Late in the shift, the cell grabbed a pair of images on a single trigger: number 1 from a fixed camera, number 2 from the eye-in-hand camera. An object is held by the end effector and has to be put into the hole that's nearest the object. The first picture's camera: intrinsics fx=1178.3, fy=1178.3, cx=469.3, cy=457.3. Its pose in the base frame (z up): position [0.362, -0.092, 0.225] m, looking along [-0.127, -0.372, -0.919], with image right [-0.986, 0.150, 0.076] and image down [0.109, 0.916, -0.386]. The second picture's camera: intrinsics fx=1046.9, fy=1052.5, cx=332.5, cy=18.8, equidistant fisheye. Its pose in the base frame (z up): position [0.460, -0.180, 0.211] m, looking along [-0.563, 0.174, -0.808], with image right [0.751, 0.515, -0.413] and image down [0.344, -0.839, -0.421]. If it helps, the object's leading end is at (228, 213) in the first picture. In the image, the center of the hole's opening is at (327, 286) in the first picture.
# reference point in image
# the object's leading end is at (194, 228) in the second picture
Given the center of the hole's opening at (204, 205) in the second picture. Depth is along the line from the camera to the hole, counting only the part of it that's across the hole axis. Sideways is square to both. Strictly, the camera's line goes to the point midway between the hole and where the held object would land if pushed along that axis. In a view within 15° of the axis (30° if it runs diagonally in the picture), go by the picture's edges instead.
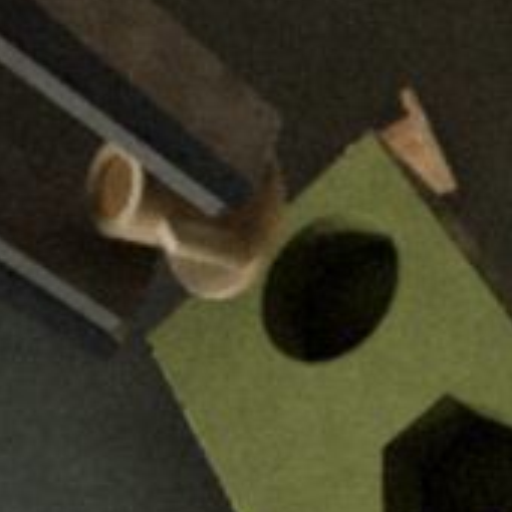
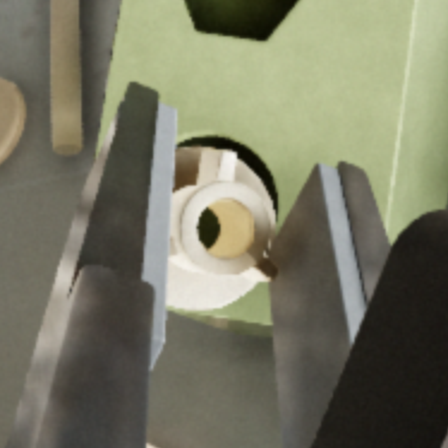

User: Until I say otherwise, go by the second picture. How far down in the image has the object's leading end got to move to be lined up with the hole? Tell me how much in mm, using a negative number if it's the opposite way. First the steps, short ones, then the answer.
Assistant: Leading end at (194, 228), hole at (204, 205)
Gap along the axis ≈ 21.4 mm
Pushed straight in, it lands at (206, 226)
Its miss has a component of 21.2 px down in the image
Scale that way ≈ 5.98 px/mm
Offset = 21.2 / 5.98 = 3.5 mm
So: -3.5

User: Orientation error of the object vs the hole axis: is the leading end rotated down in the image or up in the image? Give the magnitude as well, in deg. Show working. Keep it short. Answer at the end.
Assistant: Leading end at (194, 228)
10 mm back along its center line: (210, 228)
If it were straight, that would be at (187, 229)
The difference has a component of 1.4 px up in the image
At about 7.26 px/mm, that's 1.4 / 7.26 = 0.2 mm
Its tail end leans asin(0.2 / 10) = 1° that way, so its leading end points down in the image
So: down, 1°

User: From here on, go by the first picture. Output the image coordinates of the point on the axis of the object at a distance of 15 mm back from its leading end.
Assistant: (137, 191)

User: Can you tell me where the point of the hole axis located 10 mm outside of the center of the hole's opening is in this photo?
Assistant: (290, 258)

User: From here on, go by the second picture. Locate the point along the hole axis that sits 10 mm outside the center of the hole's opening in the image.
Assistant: (198, 204)

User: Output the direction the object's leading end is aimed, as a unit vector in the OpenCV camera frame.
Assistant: [-0.34, 0.19, 0.92]

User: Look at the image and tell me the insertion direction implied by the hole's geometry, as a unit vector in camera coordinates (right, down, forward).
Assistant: [-0.04, 0.18, 0.98]

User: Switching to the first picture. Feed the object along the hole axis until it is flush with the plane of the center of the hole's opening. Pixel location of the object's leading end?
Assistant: (313, 275)
